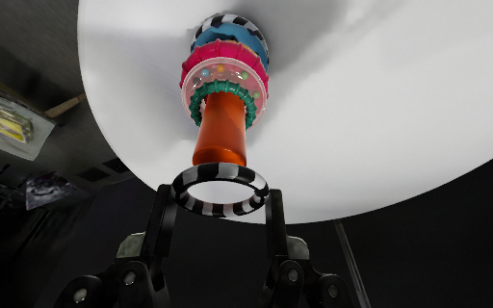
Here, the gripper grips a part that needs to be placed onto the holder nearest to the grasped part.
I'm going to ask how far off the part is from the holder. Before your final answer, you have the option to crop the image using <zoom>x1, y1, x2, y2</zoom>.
<zoom>130, 90, 290, 250</zoom>
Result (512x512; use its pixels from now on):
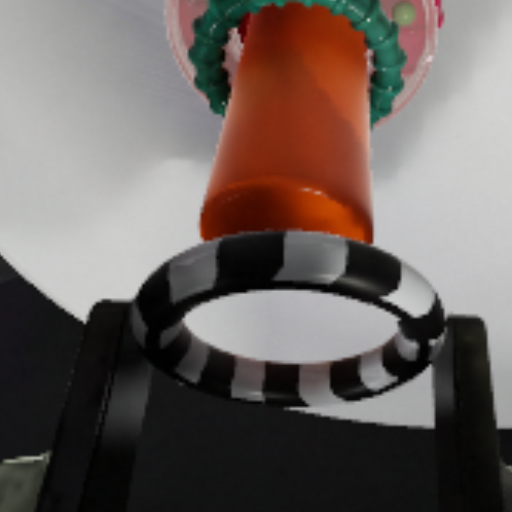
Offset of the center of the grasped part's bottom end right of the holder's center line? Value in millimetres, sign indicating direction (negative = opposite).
3
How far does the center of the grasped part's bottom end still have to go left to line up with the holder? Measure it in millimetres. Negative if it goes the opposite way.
3
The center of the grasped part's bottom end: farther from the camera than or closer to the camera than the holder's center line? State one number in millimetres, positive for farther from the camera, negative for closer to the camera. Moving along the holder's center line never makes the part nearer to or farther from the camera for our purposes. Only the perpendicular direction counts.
-4
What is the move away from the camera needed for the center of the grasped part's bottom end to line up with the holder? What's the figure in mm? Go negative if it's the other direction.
4
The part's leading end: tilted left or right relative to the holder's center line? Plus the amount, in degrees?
0°
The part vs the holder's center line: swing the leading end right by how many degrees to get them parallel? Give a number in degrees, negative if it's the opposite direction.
0
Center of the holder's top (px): (286,244)
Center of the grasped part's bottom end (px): (296,310)
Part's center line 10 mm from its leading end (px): (292,355)
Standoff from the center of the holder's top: 19 mm
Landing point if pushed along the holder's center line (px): (302,234)
